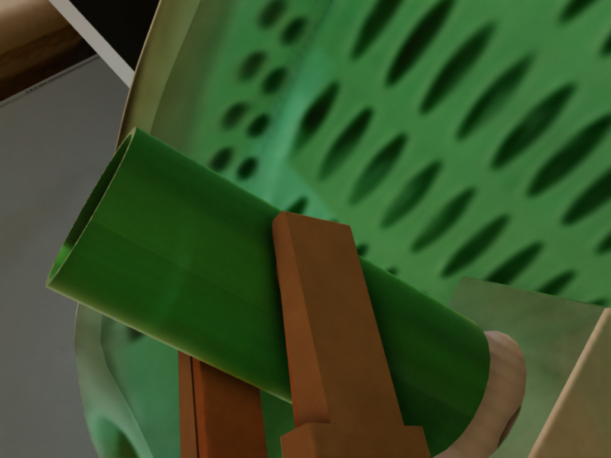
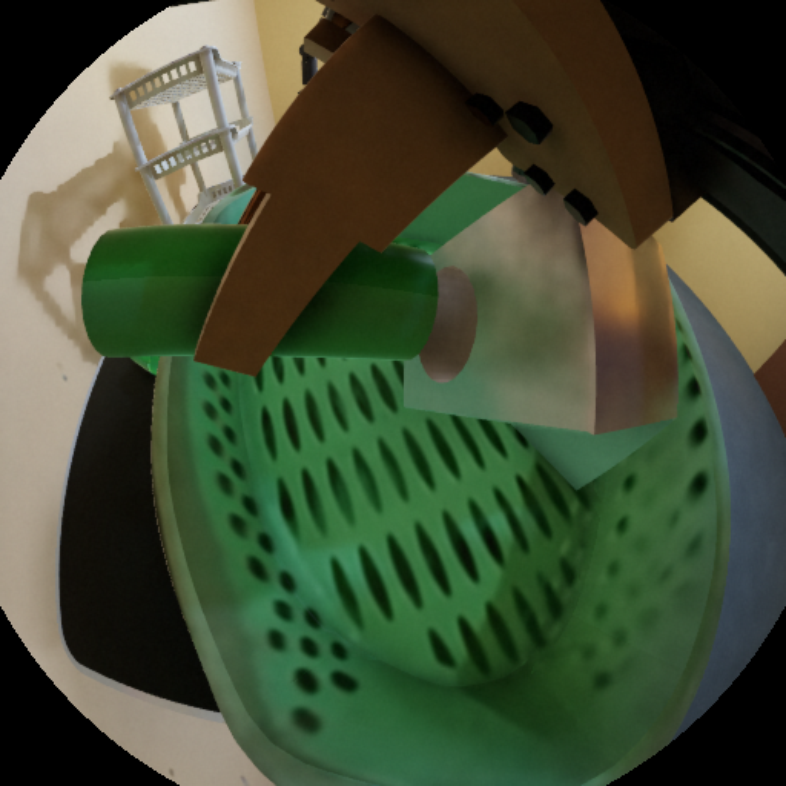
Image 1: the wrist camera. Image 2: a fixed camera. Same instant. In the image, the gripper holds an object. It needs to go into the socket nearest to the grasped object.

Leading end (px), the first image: [435, 386]
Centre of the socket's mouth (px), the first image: [465, 400]
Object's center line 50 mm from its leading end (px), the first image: [222, 274]
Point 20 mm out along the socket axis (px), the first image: [394, 357]
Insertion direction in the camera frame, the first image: [0.79, 0.52, 0.33]
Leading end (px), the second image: [407, 303]
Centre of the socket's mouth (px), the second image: [442, 324]
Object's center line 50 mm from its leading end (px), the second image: [208, 289]
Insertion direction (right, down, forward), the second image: [0.93, 0.00, 0.36]
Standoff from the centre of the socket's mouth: 11.0 mm
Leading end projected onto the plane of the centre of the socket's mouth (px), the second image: [443, 308]
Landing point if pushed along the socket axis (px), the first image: [474, 410]
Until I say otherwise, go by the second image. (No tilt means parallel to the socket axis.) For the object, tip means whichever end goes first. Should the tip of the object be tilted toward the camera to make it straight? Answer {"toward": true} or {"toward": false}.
{"toward": true}
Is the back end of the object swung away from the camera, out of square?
No
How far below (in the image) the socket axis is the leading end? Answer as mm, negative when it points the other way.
-4.3
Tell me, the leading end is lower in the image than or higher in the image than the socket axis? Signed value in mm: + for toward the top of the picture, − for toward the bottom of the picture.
4.3
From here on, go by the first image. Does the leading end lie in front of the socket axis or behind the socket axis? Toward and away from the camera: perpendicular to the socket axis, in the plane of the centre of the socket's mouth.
In front
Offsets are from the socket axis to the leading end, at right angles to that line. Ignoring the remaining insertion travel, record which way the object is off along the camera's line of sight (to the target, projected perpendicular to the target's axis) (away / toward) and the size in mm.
Toward, 4.3 mm
